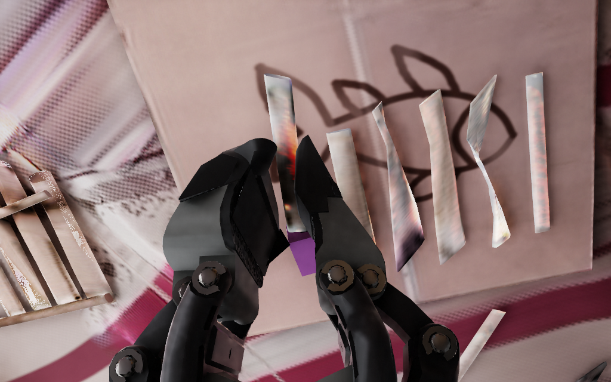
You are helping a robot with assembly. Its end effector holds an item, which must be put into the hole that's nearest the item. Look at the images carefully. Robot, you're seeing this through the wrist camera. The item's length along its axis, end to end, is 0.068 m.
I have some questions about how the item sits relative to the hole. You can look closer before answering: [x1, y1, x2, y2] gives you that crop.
[230, 160, 330, 260]
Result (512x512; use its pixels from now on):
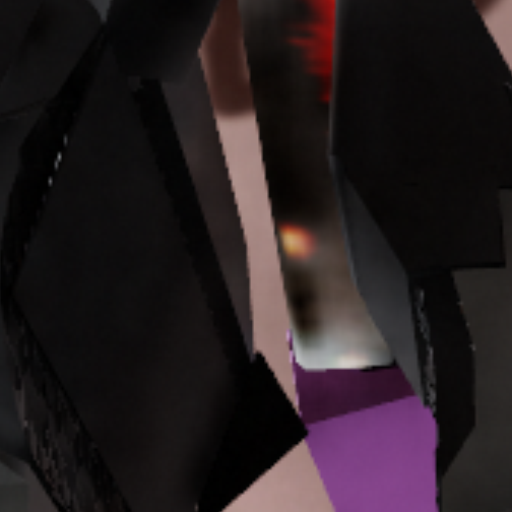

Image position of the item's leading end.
(348, 361)

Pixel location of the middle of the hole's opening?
(400, 350)

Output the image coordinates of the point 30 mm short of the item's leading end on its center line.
(312, 59)

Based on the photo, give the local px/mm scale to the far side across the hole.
8.7

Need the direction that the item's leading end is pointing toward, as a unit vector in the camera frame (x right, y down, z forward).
[0.08, 0.80, 0.60]

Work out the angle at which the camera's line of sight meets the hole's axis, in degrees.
44°

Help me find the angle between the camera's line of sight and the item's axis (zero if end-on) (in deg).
48°

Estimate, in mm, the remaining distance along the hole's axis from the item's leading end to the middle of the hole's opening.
2 mm

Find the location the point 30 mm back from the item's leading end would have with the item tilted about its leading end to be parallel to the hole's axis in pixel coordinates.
(244, 90)

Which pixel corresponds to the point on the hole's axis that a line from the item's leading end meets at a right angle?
(395, 335)

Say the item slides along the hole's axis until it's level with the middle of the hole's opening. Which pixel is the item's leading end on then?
(354, 375)

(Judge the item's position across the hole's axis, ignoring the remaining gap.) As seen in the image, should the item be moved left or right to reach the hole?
Right

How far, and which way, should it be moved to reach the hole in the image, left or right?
4 mm right

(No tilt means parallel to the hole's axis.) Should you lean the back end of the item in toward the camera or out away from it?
toward

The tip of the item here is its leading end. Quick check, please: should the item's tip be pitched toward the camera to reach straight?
No

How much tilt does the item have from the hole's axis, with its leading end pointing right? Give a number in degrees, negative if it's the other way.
-10

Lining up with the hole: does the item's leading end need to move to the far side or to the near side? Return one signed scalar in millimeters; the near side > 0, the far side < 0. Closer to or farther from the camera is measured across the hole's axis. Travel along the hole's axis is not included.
-1

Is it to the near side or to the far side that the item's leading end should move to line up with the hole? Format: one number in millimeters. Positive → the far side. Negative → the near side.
1
